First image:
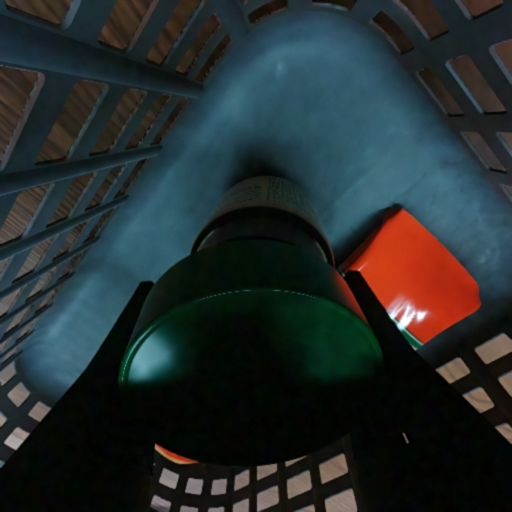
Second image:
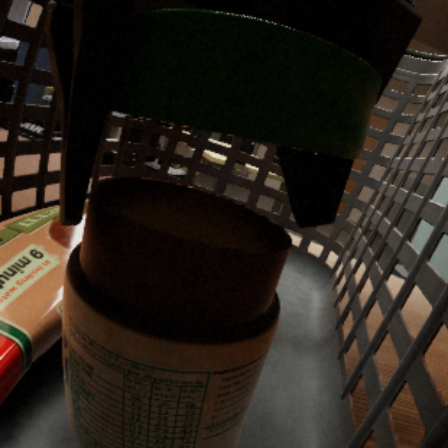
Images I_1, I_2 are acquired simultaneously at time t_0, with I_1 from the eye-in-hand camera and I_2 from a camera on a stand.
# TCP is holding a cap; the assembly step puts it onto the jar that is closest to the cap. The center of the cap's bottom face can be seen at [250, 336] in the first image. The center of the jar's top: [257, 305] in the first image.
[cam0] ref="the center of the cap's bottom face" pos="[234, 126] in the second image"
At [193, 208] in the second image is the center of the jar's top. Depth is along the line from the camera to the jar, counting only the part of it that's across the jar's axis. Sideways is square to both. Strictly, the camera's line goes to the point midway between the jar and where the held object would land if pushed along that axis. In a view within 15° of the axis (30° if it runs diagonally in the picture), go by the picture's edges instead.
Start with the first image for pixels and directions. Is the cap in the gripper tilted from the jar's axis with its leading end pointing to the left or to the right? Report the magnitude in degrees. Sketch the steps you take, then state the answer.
Leading end at [250, 336]
20 mm back along its center line: [254, 393]
If it were straight, that would be at [243, 393]
The difference has a component of 11.0 px to the right
At about 4.05 px/mm, that's 11.0 / 4.05 = 2.7 mm
Its tail end leans asin(2.7 / 20) = 8° that way, so its leading end points to the left
Final answer: left, 8°
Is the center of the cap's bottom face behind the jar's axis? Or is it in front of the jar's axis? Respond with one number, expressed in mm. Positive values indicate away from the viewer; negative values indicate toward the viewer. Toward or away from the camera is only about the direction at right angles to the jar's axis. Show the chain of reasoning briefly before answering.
The first image: leading end at [250, 336], jar at [257, 305]
The second image: leading end at [234, 126], jar at [193, 208]
Let g be the gap along the axis, d the offset away from the first image's camera, and s the offset to the right in the first image
s ≈ -0.9 mm
In the first image it looks 9.5 mm out along the axis: 0.61 g + 0.8 d + 0.01 s = 9.5
In the second image it looks 22.2 mm out along the axis: 0.97 g + 0.22 d - 0.08 s = 22.2
Solving: g = 24.3 mm, d = -6.7 mm
Final answer: -6.7
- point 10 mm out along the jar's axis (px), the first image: [255, 322]
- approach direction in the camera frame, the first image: [0.07, -0.46, 0.88]
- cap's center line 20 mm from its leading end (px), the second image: [256, 51]
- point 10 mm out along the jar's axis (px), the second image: [204, 173]
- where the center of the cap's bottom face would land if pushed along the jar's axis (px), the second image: [203, 216]
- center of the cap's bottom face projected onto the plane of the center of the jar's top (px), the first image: [256, 291]
